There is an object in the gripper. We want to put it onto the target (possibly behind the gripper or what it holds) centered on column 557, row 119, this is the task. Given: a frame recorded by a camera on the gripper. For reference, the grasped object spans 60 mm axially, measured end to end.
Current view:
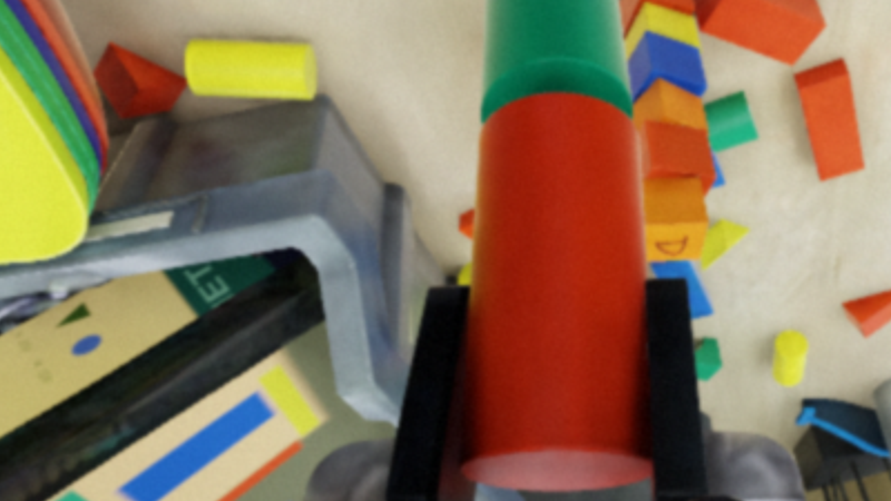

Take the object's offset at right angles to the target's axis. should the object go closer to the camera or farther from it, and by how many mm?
farther from the camera, 1.8 mm
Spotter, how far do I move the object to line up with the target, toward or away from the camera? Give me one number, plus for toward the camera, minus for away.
-1.8 mm
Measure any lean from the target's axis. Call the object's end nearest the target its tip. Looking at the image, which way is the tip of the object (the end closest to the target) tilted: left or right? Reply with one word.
right
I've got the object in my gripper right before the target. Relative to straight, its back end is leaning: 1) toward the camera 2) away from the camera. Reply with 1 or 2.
2
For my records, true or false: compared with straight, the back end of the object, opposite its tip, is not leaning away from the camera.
False
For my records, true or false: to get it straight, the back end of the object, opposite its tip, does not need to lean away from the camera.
True
